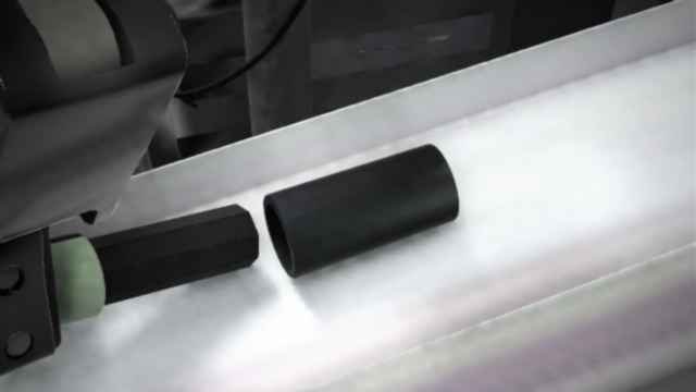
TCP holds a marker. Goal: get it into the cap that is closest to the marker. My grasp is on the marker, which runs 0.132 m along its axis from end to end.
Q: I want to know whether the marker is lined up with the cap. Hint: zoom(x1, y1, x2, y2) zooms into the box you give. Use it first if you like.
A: zoom(20, 90, 320, 390)
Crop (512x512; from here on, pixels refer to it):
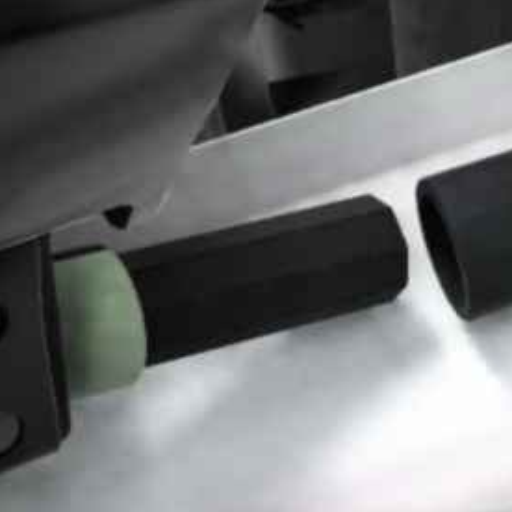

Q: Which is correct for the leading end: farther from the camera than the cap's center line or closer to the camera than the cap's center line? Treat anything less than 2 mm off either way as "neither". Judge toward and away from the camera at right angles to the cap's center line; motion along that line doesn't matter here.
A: farther

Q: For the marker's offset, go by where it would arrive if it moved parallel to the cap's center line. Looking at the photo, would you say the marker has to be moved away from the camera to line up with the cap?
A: No

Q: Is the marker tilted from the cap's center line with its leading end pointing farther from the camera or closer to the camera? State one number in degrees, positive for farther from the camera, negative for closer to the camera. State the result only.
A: 18.6

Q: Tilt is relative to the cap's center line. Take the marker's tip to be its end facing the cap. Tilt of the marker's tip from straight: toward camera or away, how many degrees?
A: Away, 18.6°

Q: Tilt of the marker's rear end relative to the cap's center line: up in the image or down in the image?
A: up
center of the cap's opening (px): (442, 251)
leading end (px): (380, 247)
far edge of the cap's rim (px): (430, 254)
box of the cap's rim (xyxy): [419, 193, 465, 308]
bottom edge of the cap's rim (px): (461, 309)
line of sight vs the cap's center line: 78.4 deg
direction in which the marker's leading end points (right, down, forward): [0.81, -0.20, 0.55]
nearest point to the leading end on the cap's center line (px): (393, 267)
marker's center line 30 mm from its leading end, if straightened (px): (151, 325)
